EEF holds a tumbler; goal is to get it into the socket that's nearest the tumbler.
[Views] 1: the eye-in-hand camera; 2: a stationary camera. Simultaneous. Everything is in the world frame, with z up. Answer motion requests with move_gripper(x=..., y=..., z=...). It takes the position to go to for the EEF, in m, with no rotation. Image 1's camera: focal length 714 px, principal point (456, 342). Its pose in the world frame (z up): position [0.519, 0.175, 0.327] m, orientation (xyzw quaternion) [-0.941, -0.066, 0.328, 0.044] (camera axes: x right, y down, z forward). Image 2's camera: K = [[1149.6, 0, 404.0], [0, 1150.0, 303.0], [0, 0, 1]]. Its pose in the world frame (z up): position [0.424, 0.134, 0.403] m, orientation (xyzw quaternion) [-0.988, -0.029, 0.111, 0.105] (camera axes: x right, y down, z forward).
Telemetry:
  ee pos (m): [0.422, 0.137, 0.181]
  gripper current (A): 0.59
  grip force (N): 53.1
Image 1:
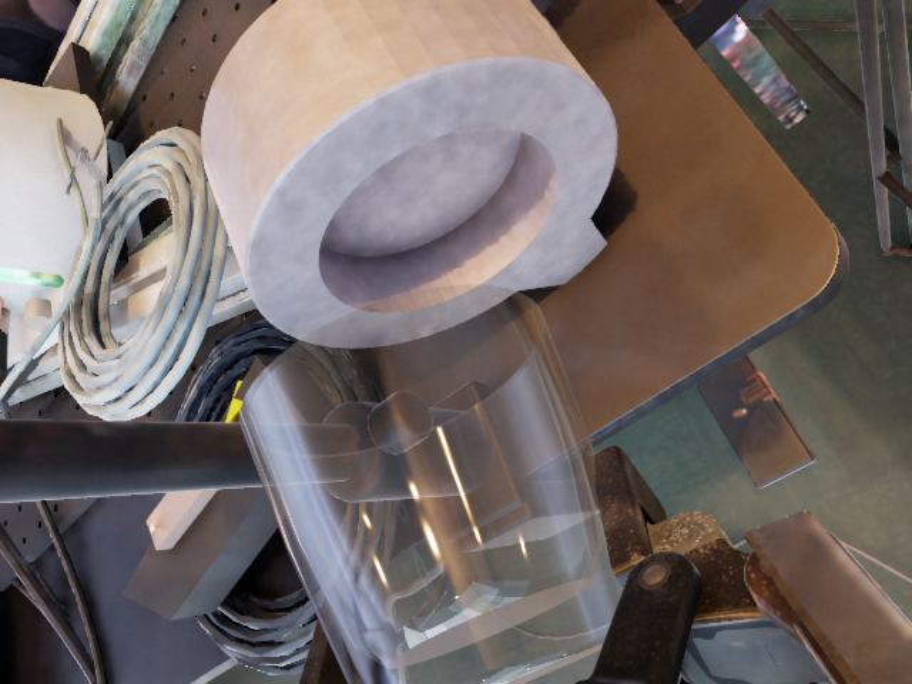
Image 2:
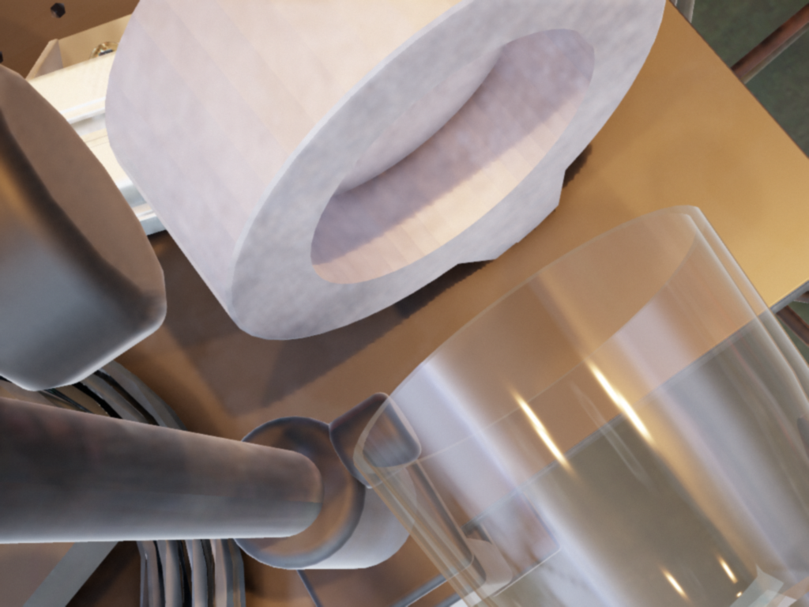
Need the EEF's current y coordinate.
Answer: 0.137 m
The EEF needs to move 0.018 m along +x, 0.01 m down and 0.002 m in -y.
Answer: move_gripper(x=0.440, y=0.135, z=0.171)
